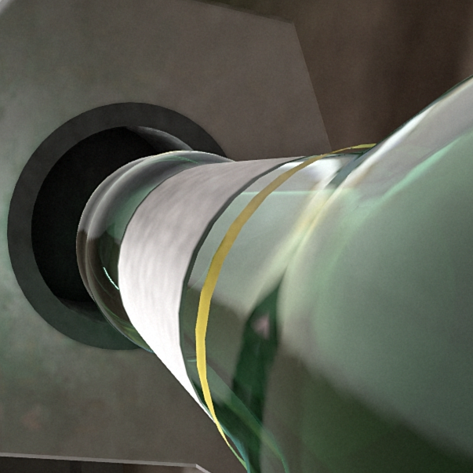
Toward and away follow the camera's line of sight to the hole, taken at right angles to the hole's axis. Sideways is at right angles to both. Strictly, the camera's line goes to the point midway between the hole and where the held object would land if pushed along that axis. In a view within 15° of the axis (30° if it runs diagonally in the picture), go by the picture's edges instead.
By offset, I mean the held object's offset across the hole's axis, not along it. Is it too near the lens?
No
